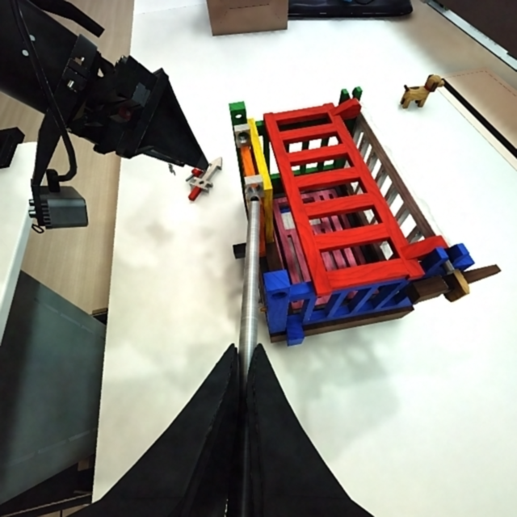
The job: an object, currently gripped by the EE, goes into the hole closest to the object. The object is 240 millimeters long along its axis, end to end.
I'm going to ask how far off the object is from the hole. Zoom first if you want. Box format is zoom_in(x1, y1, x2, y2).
zoom_in(200, 170, 300, 270)
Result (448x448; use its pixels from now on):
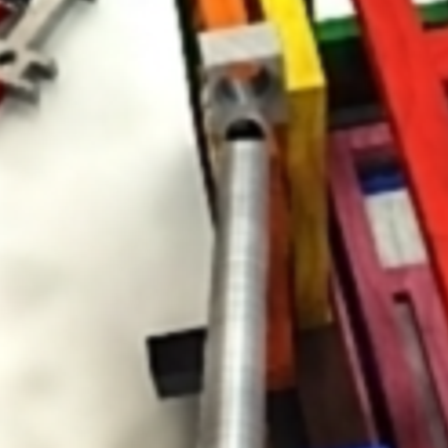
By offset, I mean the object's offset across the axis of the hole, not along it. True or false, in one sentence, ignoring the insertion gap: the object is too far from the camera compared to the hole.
False, it is not too far from the camera.
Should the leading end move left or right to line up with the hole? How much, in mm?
1.0 mm right
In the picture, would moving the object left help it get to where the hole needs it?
No
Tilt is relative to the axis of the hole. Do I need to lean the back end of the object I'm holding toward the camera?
No.
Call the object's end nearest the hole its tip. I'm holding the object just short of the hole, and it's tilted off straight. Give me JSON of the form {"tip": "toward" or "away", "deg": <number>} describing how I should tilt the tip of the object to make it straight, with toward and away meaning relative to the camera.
{"tip": "toward", "deg": 16}
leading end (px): (246, 115)
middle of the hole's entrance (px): (246, 88)
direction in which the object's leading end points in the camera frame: [0.02, -0.72, 0.69]
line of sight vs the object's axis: 32°
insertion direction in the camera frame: [-0.17, -0.86, 0.48]
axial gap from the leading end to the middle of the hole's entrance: 9.4 mm
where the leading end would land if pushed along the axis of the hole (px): (237, 75)
